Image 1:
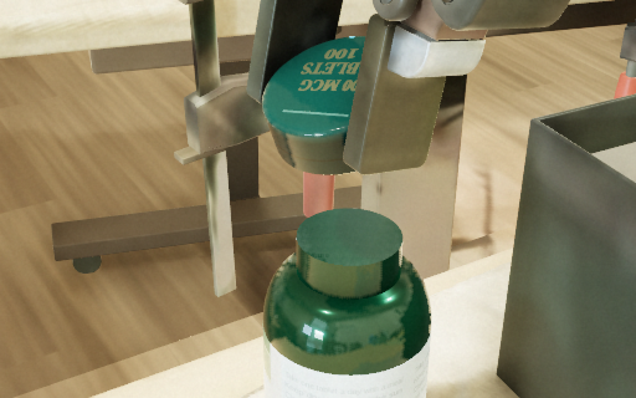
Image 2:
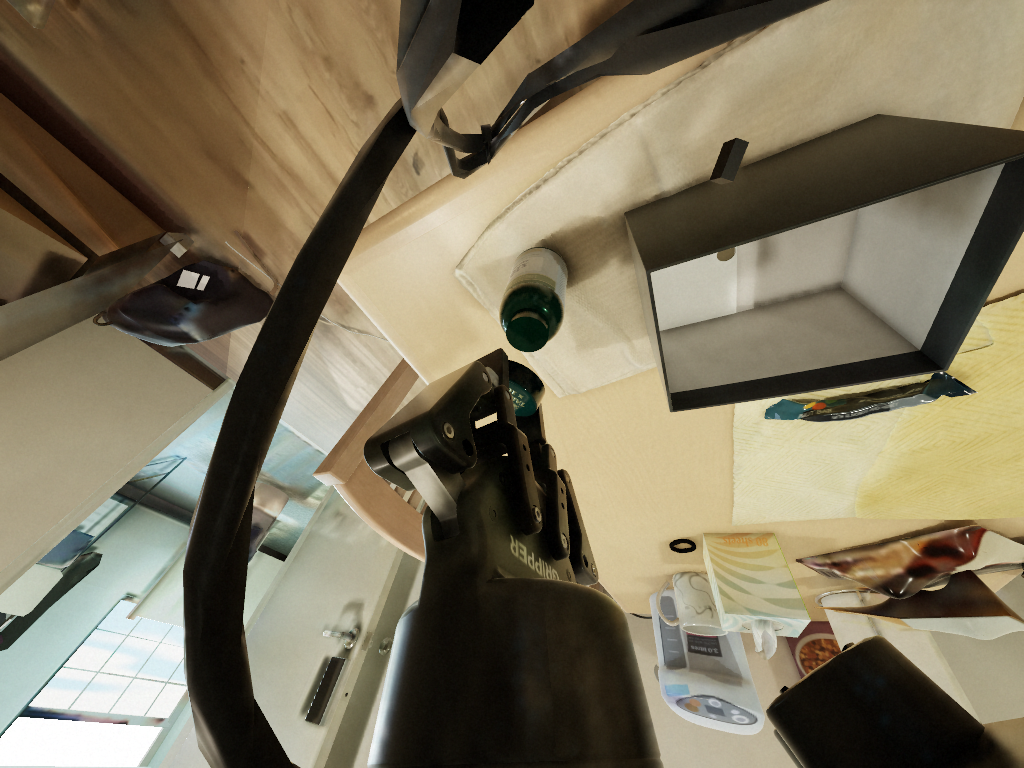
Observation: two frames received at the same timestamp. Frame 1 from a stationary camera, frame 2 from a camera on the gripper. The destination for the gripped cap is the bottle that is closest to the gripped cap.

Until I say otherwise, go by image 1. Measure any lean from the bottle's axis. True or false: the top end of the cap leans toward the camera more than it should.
True
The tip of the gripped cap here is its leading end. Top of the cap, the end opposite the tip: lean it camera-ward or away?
Away
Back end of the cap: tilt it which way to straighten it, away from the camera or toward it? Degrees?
Away from the camera, 12.4°
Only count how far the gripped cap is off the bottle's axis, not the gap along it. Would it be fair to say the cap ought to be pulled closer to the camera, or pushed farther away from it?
pushed
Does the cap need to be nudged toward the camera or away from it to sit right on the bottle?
Away from it
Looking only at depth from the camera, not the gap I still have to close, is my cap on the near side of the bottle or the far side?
It's on the near side.
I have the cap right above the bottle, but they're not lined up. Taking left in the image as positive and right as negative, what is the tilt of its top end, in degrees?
15.7°
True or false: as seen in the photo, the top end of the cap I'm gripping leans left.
True
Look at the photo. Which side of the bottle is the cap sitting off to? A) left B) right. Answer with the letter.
A
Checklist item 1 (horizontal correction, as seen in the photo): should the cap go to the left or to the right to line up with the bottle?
Right
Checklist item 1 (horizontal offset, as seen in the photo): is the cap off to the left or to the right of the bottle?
Left
